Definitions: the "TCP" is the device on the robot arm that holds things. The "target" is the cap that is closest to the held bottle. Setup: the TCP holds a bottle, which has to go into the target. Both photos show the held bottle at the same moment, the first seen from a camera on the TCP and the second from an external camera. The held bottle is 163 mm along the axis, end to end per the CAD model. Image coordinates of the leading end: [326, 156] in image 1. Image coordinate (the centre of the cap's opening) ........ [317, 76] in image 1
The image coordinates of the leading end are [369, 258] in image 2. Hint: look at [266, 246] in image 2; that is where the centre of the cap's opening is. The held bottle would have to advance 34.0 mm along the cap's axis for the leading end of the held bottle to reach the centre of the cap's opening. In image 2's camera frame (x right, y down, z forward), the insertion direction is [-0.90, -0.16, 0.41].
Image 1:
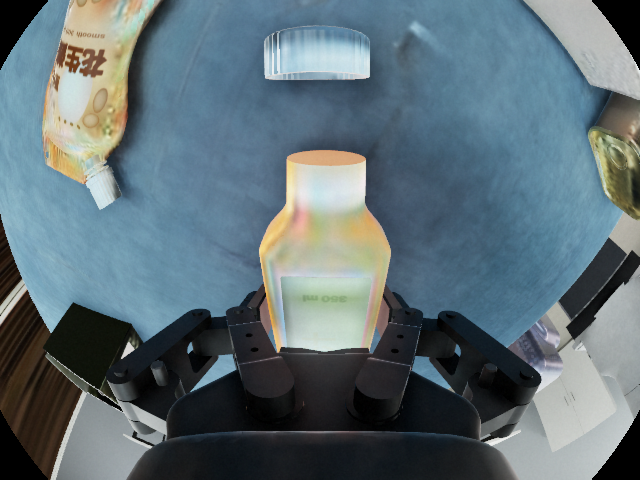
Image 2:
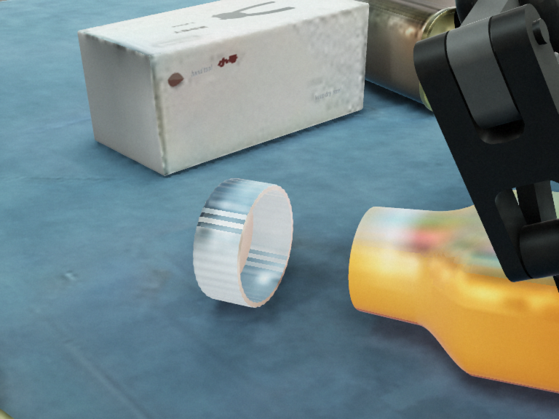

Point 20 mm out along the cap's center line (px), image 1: [317, 124]
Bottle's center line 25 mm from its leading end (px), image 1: [325, 210]
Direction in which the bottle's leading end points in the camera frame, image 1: [0.00, -0.86, -0.51]
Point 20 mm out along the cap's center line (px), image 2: [323, 257]
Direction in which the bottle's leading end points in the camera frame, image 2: [-0.89, -0.12, 0.43]
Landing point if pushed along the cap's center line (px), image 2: [271, 240]
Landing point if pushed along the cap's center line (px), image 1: [326, 76]
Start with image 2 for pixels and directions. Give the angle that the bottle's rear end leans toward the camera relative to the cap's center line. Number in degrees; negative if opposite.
1
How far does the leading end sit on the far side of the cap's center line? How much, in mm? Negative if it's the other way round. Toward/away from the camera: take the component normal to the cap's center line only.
3
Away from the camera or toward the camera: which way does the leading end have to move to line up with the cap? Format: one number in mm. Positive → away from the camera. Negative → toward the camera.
-3
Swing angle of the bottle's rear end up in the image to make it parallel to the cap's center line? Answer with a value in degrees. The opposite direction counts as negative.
-2
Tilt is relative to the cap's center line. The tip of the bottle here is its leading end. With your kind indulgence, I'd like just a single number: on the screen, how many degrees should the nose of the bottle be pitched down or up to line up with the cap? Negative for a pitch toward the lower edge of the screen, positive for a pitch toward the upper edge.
+2°
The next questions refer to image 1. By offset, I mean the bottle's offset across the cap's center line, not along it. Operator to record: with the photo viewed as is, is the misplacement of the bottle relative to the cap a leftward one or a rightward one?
Rightward
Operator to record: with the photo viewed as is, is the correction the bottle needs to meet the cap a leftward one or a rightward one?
Leftward
